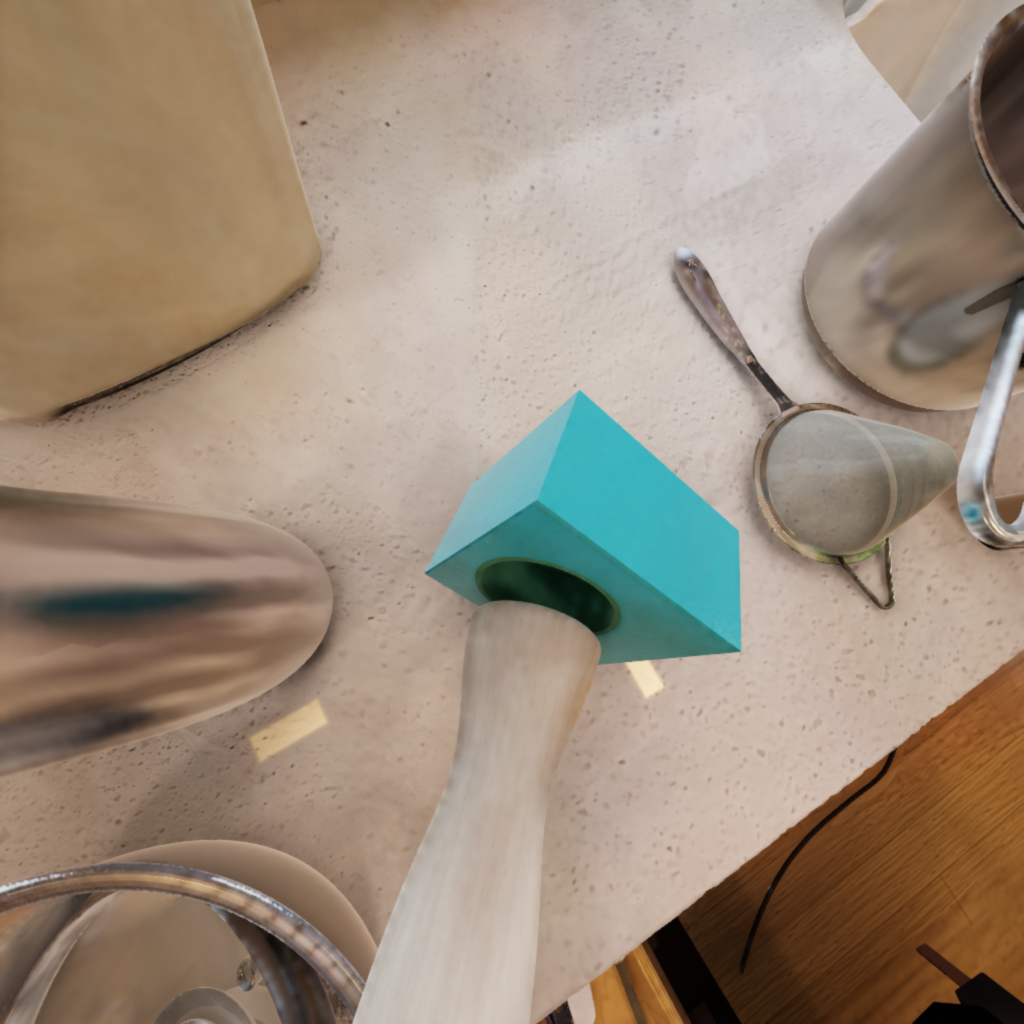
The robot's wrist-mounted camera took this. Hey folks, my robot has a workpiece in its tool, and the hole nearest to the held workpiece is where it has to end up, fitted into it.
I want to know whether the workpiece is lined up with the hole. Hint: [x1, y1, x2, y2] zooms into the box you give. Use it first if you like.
[270, 404, 890, 1024]
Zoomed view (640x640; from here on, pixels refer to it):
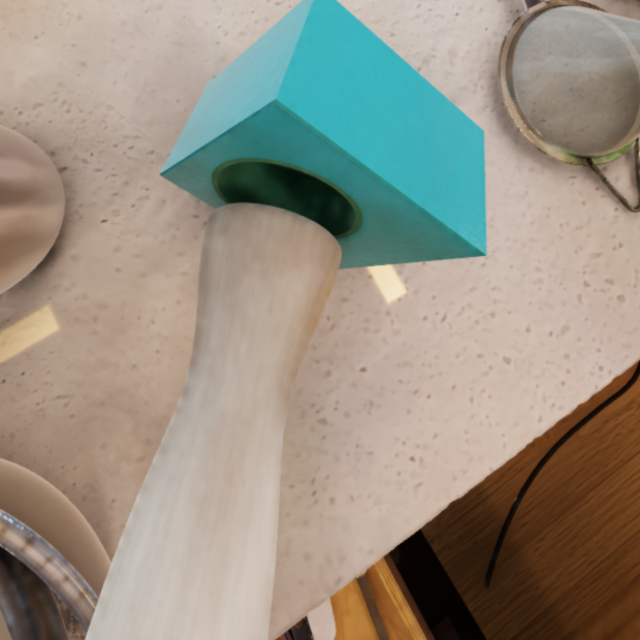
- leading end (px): [274, 231]
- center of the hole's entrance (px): [283, 203]
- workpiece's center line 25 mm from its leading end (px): [255, 309]
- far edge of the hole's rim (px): [275, 228]
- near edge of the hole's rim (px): [293, 168]
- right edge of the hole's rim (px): [353, 226]
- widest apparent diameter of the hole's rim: 145 px
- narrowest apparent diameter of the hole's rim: 62 px
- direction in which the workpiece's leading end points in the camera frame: [0.27, -0.76, 0.59]
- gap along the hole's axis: 7 mm
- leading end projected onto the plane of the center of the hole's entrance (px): [280, 212]
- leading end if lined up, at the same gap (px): [277, 222]
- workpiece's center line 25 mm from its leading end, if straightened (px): [251, 307]
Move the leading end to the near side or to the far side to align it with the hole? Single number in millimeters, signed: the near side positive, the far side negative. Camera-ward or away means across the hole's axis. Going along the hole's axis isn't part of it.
8
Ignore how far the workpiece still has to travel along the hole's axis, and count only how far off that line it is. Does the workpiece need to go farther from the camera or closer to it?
Closer to the camera, by 8 mm.
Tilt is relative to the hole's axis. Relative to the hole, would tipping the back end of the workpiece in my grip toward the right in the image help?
No
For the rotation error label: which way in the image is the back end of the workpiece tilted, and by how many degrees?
Right, 3°
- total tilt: 3°
